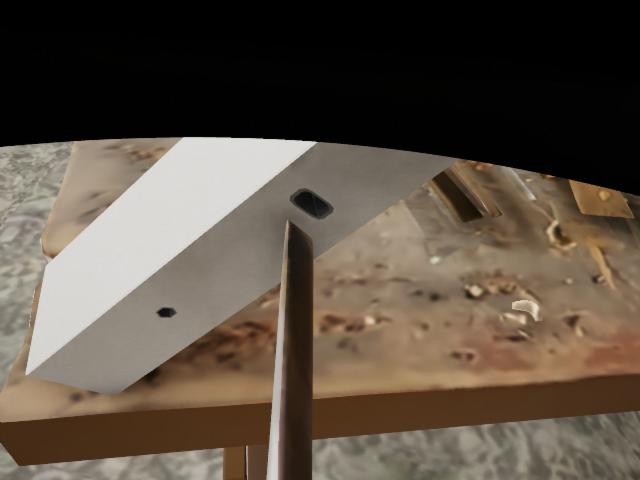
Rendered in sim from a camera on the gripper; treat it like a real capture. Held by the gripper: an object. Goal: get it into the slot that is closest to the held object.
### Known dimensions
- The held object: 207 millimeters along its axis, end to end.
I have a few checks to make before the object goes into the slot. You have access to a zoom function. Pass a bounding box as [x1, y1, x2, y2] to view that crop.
[160, 140, 380, 360]
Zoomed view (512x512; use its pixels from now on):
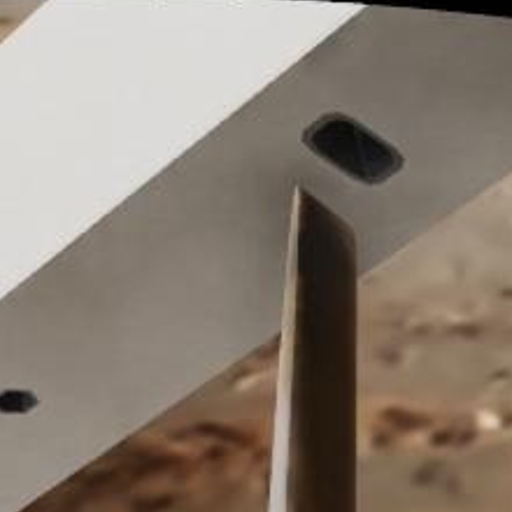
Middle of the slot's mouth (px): [353, 149]
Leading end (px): [325, 209]
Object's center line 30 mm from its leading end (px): [315, 462]
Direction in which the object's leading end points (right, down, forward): [0.01, -0.75, 0.66]
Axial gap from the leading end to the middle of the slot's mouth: 8 mm
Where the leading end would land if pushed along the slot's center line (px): [314, 154]
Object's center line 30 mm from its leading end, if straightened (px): [378, 460]
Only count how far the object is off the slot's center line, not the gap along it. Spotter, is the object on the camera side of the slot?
Yes
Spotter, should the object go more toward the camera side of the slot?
No
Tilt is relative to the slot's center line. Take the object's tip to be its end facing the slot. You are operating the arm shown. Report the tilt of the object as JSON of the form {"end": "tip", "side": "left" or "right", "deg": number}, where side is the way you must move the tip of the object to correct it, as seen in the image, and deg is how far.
{"end": "tip", "side": "left", "deg": 10.5}
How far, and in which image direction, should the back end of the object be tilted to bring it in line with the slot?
10.5° to the right
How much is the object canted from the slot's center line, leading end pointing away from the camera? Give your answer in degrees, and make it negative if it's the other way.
+2.5
